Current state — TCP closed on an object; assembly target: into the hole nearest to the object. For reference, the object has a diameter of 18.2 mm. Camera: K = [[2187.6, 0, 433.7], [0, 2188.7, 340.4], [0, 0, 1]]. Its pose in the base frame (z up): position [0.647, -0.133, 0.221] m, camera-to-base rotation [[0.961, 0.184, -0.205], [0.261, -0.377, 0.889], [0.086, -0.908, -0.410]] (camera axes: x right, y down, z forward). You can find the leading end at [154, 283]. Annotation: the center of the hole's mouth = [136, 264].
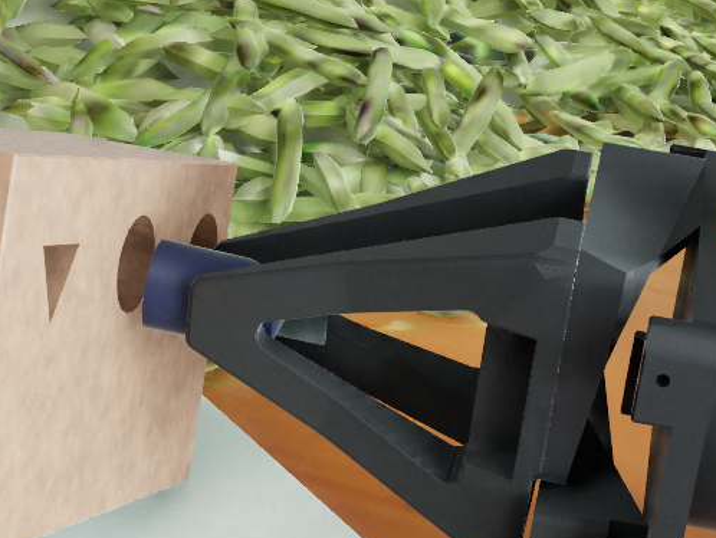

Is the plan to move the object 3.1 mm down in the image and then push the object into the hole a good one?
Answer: No. That move goes the wrong way. Tilt the object's tail end 8° closer to the camera, pivoting on its leading end. Shift the object 3.1 mm up in the image. Then slide it straight in.
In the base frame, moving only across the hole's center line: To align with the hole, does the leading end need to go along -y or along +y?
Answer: +y
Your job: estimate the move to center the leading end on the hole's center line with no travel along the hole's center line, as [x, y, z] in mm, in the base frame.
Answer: [0.0, 1.6, 2.6]
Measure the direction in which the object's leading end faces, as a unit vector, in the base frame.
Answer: [-0.99, -0.12, 0.08]
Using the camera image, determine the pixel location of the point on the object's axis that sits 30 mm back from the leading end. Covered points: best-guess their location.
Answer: [299, 314]
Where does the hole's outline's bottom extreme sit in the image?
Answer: [126, 313]
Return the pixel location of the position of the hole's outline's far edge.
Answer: [152, 267]
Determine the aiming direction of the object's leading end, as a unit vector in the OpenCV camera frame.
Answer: [-0.98, -0.21, 0.06]
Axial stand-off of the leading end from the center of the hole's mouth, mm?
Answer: 4.8 mm
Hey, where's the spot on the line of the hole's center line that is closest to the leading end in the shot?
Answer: [158, 268]
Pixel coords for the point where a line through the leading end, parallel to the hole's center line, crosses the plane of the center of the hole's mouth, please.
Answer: [132, 279]
